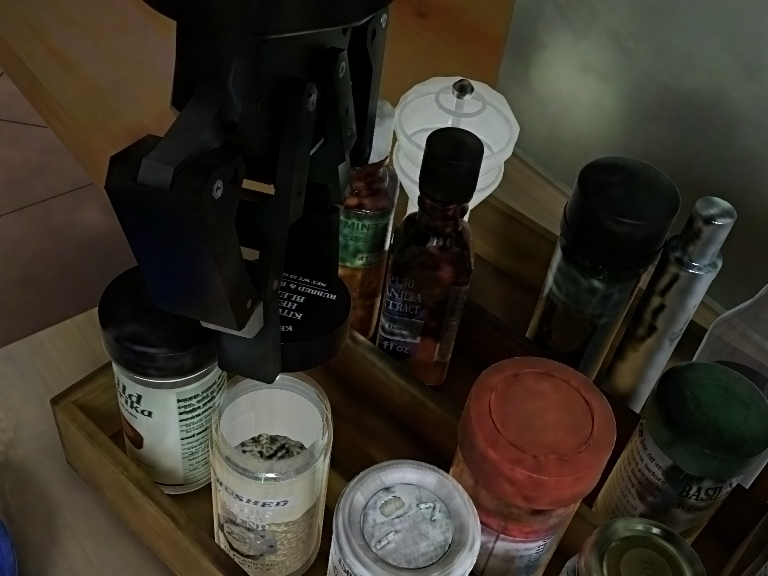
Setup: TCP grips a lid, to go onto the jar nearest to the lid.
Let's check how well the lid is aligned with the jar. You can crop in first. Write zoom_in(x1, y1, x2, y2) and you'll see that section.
zoom_in(160, 160, 480, 480)
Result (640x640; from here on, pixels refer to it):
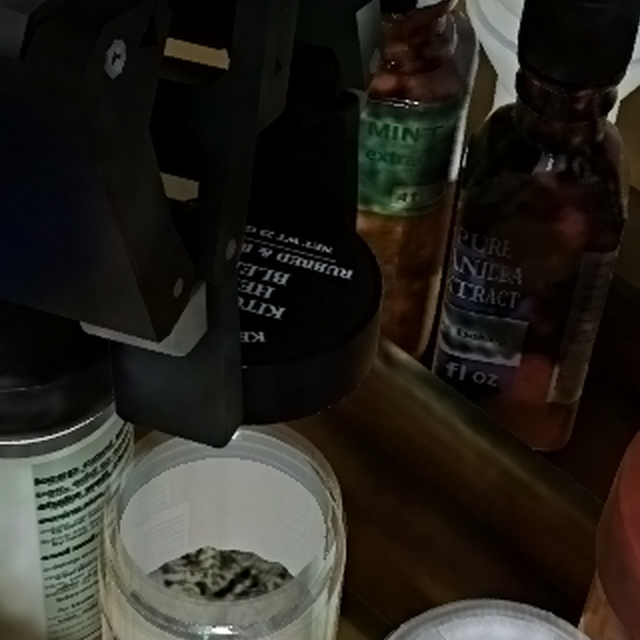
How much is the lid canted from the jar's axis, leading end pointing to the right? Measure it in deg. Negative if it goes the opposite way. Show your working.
Leading end at (245, 331)
10 mm back along its center line: (248, 290)
If it were straight, that would be at (247, 295)
The difference has a component of 0.9 px to the right
At about 5.58 px/mm, that's 0.9 / 5.58 = 0.2 mm
Its upper end leans asin(0.2 / 10) = 1° that way, so its leading end points to the left
=> -1
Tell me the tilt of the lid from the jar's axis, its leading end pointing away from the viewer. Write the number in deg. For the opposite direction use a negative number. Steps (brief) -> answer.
If it were straight, the lid would be seen about 41° from end-on
It's seen about 48° from end-on
Its upper end leans 48 - 41 = 7° away from the viewer, so its leading end points toward the viewer
=> -7
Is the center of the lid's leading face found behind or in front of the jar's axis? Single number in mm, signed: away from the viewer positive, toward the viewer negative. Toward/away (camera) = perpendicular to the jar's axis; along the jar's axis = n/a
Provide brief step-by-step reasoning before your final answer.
Leading end at (245, 331), jar at (224, 505)
Gap along the axis ≈ 24.2 mm
Pushed straight on, it lands at (242, 413)
Its miss has a component of 92.3 px away from the viewer
Scale that way ≈ 4.25 px/mm
Offset = 92.3 / 4.25 = 21.7 mm
=> 21.7
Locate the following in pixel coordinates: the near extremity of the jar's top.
(220, 608)
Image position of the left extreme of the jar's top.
(103, 502)
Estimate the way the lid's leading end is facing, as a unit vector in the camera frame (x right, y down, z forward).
[-0.12, 0.77, 0.63]
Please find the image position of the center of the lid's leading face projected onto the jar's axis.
(226, 424)
